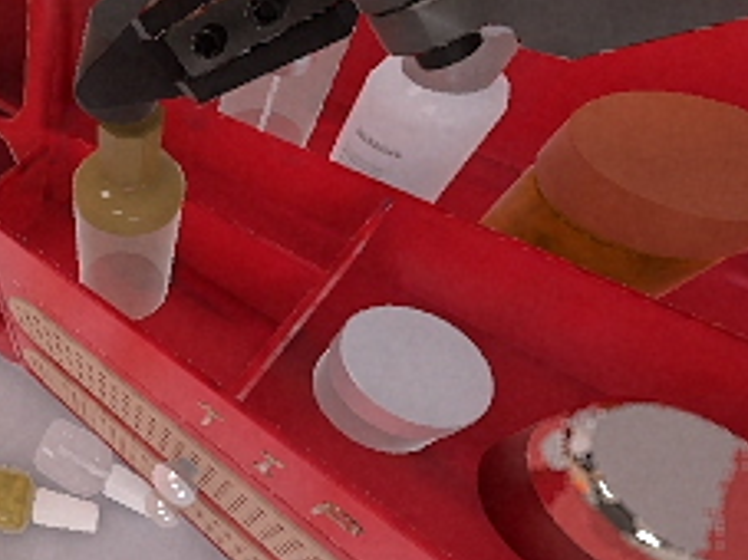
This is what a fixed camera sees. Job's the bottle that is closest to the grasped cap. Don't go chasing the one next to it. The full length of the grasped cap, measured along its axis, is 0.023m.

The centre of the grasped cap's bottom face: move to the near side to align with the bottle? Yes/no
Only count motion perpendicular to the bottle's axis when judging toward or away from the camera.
Yes
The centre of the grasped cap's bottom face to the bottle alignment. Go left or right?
Right
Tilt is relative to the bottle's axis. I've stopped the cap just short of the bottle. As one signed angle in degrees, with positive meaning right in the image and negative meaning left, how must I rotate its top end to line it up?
-13°
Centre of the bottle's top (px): (130, 115)
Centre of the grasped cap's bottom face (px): (114, 95)
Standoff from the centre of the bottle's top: 4.5 mm
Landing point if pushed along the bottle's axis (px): (114, 108)
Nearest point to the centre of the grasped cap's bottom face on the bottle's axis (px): (131, 102)
